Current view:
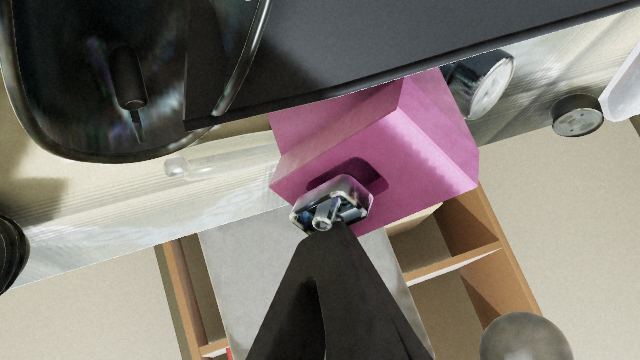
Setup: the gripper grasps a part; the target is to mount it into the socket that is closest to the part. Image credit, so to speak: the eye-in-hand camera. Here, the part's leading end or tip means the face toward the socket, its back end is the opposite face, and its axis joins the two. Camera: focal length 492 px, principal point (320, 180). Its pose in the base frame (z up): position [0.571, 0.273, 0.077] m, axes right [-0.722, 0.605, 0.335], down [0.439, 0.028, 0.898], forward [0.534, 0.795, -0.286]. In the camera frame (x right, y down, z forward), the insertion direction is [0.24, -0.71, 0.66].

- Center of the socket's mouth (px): (346, 186)
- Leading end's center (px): (334, 196)
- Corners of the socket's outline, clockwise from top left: (300, 186), (357, 153), (395, 187), (336, 215)
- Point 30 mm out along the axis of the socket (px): (315, 294)
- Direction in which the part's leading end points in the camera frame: [0.22, -0.73, 0.65]
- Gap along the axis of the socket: 0.19 cm
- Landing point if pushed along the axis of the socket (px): (336, 190)
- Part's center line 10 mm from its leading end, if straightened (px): (324, 228)
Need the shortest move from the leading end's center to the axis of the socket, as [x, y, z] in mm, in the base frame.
[-3.3, -0.1, 0.5]
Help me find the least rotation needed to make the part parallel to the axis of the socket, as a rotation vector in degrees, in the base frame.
[1, 0, 0]
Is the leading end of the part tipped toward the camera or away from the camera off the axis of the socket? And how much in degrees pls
0 degrees
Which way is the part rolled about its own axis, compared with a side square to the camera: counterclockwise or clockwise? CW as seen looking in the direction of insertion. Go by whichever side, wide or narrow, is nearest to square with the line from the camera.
Clockwise
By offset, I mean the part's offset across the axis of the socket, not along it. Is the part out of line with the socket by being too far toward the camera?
No
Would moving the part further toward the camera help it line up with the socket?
Yes
